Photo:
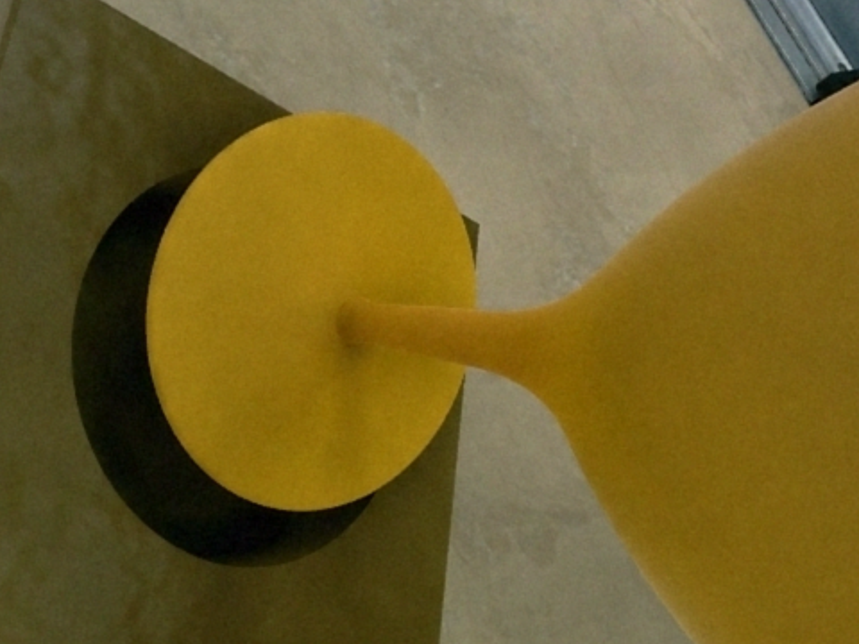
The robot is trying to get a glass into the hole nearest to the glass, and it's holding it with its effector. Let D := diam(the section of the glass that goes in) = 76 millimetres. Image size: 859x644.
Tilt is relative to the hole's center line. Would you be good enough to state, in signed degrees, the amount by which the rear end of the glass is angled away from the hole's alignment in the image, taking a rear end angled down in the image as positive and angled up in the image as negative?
+13°
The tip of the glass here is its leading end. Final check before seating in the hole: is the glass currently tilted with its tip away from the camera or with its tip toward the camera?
It is tilted with its tip 7° away from the camera.
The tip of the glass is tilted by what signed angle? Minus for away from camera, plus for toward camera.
-7°
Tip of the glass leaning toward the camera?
No
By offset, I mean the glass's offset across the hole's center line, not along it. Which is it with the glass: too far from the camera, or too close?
Too far from the camera, 8.1 mm.
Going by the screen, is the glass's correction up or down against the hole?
The correction is down on the screen.
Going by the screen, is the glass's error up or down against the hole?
The error is up on the screen.
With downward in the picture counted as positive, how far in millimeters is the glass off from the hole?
-5.9 mm
